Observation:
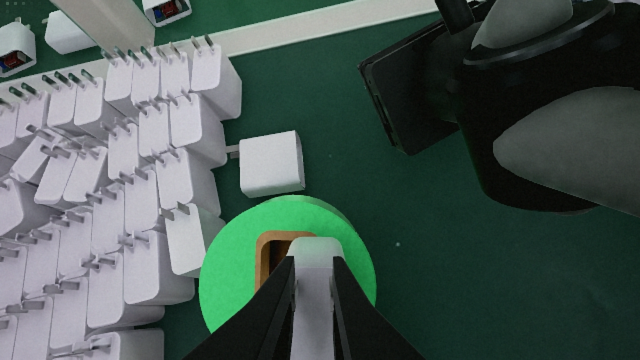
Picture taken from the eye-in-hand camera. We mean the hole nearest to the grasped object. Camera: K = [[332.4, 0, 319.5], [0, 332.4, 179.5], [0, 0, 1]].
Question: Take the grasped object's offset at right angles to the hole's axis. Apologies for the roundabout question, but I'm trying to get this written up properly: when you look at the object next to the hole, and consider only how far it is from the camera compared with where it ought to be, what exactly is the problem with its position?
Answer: It's too close to the camera

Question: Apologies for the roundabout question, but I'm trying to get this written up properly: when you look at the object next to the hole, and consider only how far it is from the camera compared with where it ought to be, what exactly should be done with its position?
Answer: Move it farther from the camera

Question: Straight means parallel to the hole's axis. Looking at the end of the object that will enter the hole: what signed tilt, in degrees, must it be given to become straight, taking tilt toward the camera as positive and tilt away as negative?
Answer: -2°

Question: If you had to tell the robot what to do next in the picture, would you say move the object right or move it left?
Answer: I'd say move it left.

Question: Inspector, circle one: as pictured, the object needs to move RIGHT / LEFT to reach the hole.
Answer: Left

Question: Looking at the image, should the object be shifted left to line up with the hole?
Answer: Yes
